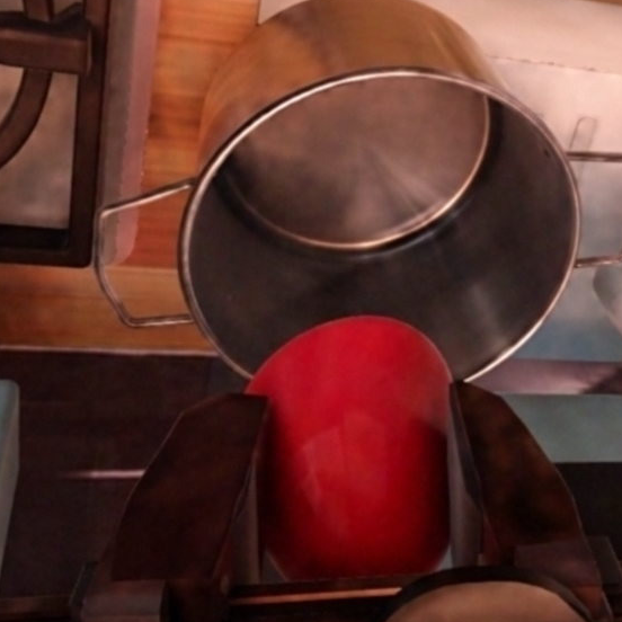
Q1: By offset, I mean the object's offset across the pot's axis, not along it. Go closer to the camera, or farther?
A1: Closer.
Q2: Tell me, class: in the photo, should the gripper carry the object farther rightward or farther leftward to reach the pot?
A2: It should carry it farther rightward.
